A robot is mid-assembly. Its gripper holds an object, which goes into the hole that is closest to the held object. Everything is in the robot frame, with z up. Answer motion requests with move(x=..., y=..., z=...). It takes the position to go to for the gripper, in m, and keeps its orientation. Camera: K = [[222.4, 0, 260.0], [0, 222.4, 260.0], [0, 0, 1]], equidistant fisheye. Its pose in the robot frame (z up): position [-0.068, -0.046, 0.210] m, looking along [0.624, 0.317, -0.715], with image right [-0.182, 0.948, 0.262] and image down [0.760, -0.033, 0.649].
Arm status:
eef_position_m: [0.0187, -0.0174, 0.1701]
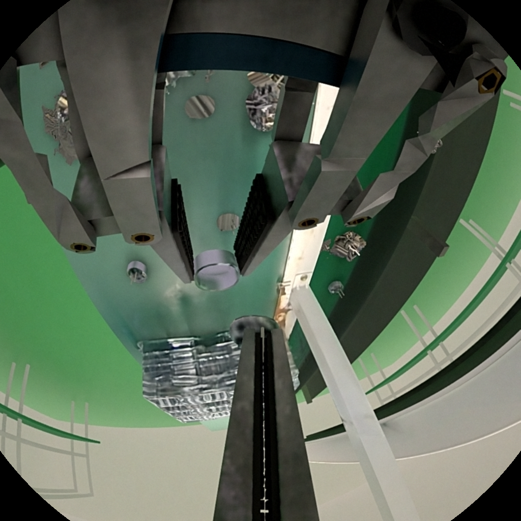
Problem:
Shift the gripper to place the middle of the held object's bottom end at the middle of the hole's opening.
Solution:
move(x=0.0199, y=-0.0297, z=0.1315)
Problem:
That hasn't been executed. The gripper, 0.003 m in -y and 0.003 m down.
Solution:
move(x=0.0187, y=-0.0204, z=0.1671)
